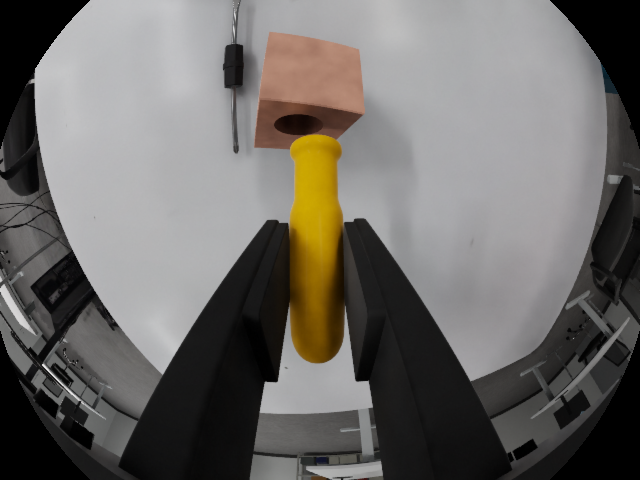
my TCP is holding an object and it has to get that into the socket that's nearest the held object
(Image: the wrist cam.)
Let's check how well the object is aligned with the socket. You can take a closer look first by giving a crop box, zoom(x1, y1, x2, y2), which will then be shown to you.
zoom(210, 60, 520, 370)
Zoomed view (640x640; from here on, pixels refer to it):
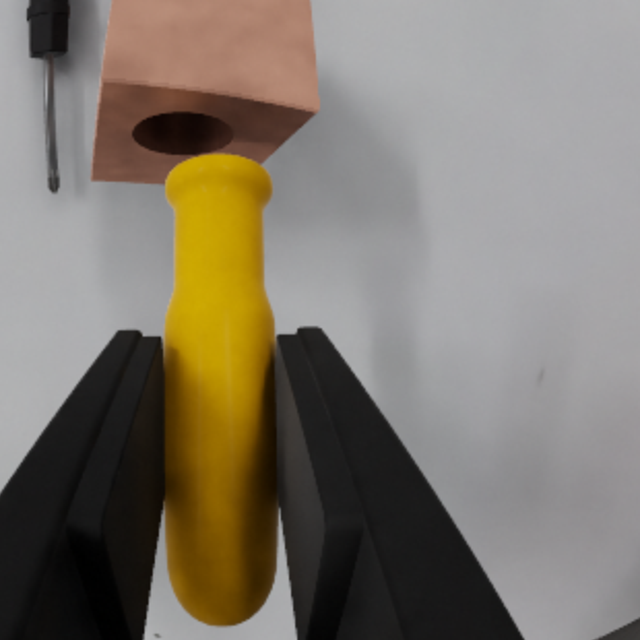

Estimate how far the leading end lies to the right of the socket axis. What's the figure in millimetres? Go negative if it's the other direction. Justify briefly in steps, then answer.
Leading end at (218, 179), socket at (182, 135)
Gap along the axis ≈ 12.4 mm
Pushed straight in, it lands at (219, 120)
Its miss has a component of 36.2 px to the right
Scale that way ≈ 5.16 px/mm
Offset = 36.2 / 5.16 = 7.0 mm
=> 7.0

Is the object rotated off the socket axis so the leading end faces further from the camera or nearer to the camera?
further

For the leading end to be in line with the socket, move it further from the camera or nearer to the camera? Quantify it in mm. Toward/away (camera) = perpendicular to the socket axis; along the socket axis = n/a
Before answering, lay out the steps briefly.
Leading end at (218, 179), socket at (182, 135)
Gap along the axis ≈ 12.4 mm
Pushed straight in, it lands at (219, 120)
Its miss has a component of 16.0 px nearer to the camera
Scale that way ≈ 2.25 px/mm
Offset = 16.0 / 2.25 = 7.1 mm
=> 7.1 mm further

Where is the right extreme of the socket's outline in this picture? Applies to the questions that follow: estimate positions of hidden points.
(233, 136)

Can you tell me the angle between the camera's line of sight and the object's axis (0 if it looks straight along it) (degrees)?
59

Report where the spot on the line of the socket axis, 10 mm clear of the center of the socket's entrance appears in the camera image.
(181, 180)

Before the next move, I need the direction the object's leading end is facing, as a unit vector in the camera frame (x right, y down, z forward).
[-0.01, -0.99, 0.13]

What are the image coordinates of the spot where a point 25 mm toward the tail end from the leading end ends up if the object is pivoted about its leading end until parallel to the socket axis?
(217, 315)

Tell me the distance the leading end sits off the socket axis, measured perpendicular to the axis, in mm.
10.0
